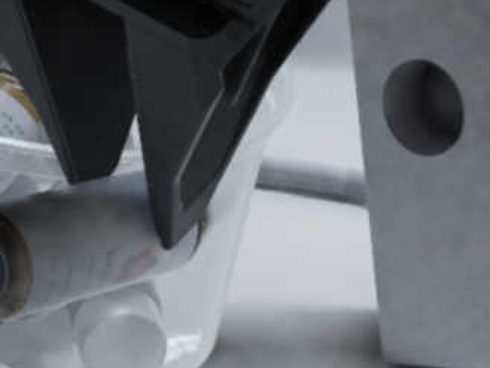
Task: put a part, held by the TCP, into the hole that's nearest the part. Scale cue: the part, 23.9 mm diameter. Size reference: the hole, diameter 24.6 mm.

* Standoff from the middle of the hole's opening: 89.9 mm
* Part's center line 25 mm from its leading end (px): (114, 231)

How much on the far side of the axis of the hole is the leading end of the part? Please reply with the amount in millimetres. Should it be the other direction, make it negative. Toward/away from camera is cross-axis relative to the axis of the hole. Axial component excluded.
4.6

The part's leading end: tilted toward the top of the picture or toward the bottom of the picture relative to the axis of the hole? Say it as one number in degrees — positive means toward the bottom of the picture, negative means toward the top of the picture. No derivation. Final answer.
3

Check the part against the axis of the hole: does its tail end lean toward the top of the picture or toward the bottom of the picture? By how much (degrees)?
3° up
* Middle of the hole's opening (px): (422, 108)

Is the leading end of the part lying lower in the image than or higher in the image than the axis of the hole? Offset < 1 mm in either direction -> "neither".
Lower

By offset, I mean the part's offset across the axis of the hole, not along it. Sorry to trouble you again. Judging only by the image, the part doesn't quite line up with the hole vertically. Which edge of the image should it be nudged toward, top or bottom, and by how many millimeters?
Top, 4.3 mm
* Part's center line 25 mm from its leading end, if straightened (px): (109, 240)
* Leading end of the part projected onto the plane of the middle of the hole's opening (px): (414, 129)
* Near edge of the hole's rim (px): (460, 94)
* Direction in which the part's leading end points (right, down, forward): [0.54, -0.18, 0.82]

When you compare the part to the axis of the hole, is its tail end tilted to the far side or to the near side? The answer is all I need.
Near side

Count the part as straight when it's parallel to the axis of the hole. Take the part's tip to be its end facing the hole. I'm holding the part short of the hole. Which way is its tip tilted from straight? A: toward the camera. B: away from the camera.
B
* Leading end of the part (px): (184, 213)
